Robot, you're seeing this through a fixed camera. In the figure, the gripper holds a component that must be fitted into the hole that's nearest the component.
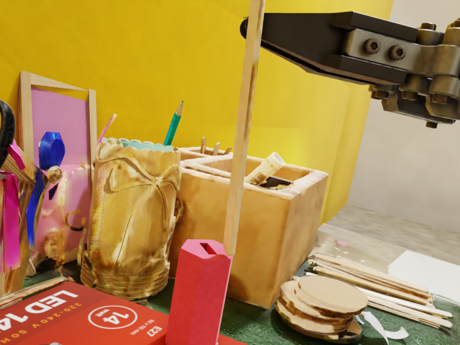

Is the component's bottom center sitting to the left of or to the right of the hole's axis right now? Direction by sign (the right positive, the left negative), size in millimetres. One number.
8
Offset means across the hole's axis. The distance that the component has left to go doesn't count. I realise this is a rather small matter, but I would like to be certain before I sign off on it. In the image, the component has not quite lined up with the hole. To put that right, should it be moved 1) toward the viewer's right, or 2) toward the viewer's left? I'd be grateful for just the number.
2
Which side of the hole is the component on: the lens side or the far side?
the lens side
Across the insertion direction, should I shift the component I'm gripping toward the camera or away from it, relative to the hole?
I should shift it away from the camera.
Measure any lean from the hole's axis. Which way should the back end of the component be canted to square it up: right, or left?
It should be canted right.
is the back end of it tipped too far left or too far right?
left
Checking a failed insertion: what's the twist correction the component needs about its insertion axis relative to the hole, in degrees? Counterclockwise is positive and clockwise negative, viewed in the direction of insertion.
7°
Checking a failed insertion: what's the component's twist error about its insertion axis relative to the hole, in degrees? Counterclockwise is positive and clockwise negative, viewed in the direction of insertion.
-7°
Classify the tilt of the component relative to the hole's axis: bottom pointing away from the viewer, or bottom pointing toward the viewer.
away
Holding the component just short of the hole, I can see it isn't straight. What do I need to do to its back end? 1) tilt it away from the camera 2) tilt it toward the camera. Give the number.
1
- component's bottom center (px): (228, 253)
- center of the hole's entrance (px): (208, 248)
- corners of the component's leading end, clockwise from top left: (222, 248), (227, 248), (234, 258), (228, 258)
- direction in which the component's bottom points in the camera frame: [-0.11, 0.96, 0.25]
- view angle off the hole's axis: 70°
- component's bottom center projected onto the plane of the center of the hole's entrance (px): (227, 257)
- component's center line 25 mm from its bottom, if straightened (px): (240, 188)
